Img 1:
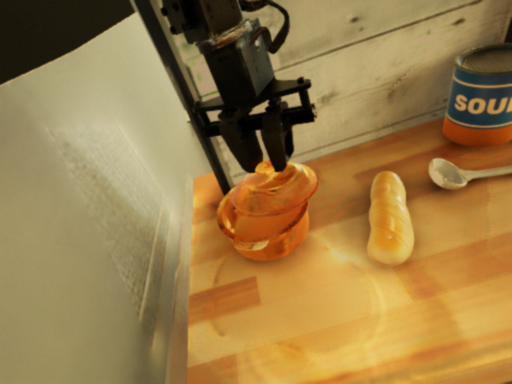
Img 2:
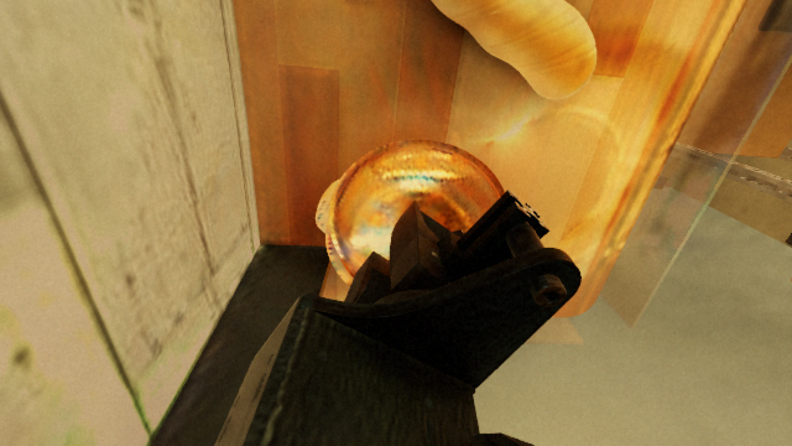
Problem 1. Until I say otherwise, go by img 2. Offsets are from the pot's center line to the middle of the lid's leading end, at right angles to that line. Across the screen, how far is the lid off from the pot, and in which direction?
4.1 mm to the right

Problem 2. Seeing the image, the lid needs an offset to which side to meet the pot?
The left

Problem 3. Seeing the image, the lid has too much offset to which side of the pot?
The right

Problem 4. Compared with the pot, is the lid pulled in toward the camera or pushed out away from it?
Pulled in

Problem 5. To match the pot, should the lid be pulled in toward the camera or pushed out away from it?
Pushed out

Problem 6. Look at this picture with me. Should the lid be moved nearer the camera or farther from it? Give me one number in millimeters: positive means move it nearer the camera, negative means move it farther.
-15.1 mm

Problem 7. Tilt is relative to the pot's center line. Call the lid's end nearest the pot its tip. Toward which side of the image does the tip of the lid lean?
Right

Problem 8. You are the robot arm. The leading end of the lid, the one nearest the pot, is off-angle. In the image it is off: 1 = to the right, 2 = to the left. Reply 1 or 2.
1

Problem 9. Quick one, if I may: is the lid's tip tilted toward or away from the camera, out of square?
Away

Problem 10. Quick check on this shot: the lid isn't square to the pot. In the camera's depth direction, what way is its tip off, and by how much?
Away from the camera, 2°

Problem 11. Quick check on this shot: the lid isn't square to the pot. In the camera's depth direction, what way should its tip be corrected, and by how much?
Toward the camera, 2°
